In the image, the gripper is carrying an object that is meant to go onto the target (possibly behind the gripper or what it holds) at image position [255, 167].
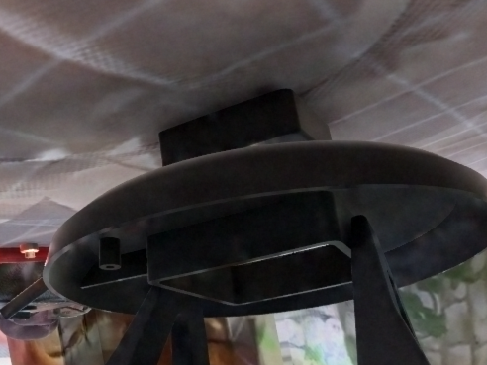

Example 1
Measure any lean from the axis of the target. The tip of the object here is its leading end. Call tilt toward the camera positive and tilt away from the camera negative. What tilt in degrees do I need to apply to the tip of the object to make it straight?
+9°
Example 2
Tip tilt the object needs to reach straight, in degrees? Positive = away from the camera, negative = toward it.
-9°
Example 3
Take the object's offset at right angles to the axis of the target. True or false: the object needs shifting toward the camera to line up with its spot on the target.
False
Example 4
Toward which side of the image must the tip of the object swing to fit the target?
Left
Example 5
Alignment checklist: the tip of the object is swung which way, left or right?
right
